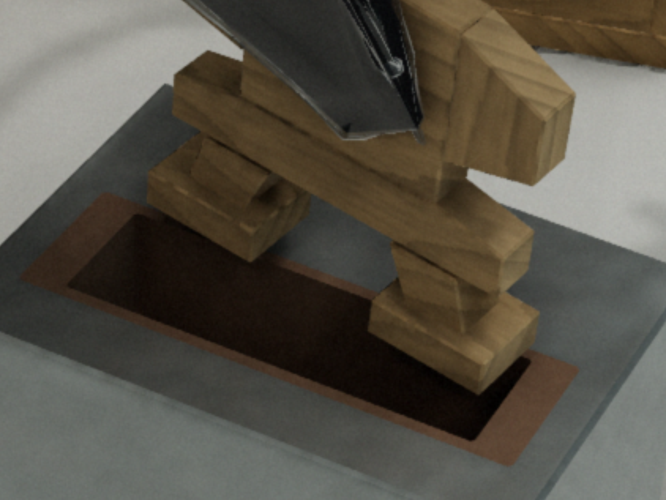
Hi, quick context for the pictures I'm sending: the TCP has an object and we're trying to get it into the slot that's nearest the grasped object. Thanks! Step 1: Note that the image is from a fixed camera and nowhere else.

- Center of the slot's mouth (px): [298, 323]
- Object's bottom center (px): [337, 272]
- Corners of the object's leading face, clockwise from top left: [145, 203], [206, 155], [535, 342], [478, 397]
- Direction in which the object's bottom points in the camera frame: [-0.13, 0.72, 0.68]
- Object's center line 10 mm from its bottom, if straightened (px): [342, 201]
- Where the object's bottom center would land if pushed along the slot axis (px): [336, 296]
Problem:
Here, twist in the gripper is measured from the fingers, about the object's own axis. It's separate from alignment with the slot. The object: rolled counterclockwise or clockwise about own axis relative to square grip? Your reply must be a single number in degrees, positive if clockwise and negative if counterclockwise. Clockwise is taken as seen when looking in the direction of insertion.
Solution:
-1
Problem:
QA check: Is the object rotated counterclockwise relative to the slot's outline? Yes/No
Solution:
No
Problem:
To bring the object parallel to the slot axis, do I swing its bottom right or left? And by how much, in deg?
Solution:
2° right
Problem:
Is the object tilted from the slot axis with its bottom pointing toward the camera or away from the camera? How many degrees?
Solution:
4° away
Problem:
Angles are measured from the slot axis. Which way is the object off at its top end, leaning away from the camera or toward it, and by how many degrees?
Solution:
Toward the camera, 4°
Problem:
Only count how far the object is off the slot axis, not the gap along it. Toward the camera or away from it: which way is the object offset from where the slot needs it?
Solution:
Away
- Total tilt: 4°
